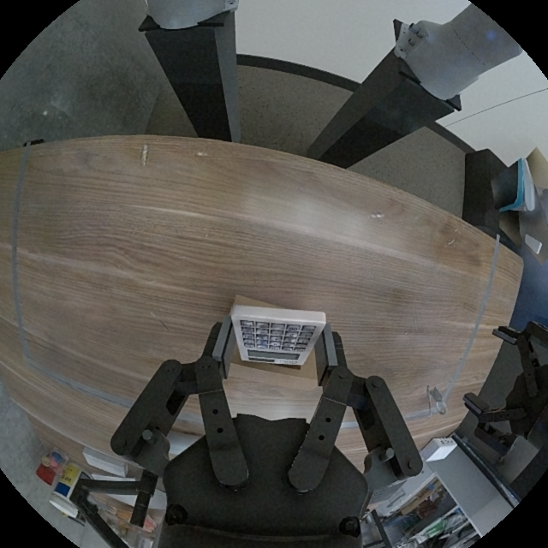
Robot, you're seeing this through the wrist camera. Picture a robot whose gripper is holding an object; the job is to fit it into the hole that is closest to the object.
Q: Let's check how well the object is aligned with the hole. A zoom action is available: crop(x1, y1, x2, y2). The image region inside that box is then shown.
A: crop(170, 230, 370, 430)
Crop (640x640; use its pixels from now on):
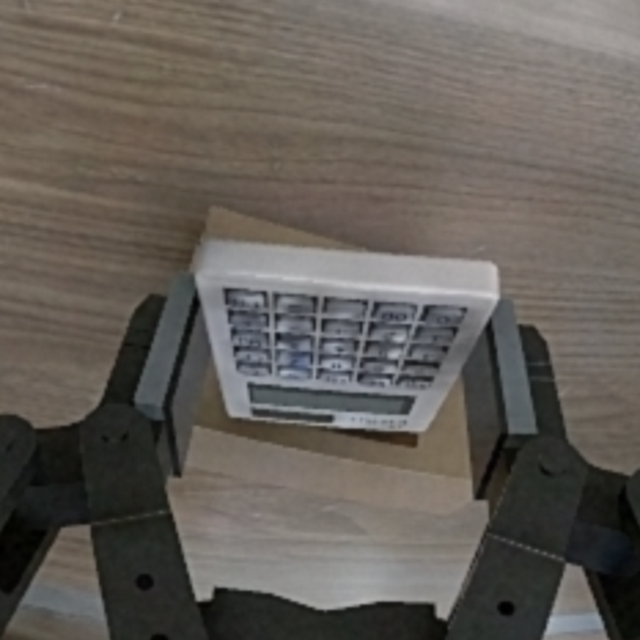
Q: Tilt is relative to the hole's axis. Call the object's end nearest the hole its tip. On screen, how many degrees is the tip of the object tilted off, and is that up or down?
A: 7°, up
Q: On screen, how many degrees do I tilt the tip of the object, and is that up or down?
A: 7°, down
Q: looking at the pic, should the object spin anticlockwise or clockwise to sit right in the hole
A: clockwise
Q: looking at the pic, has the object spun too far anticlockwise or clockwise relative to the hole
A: anticlockwise
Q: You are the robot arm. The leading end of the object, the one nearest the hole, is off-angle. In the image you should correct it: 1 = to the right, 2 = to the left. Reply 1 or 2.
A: 2
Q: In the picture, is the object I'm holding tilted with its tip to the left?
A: No
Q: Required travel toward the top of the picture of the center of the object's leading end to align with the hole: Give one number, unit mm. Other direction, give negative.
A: +10.3
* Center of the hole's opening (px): (328, 411)
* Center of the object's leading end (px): (327, 413)
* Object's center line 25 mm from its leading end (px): (331, 385)
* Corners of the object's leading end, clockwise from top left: (232, 391), (424, 407), (424, 433), (228, 417)
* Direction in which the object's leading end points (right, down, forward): [-0.05, 0.62, 0.79]
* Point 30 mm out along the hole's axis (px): (362, 369)
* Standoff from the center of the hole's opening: 20.0 mm
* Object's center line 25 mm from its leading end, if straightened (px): (358, 375)
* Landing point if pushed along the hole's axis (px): (306, 439)
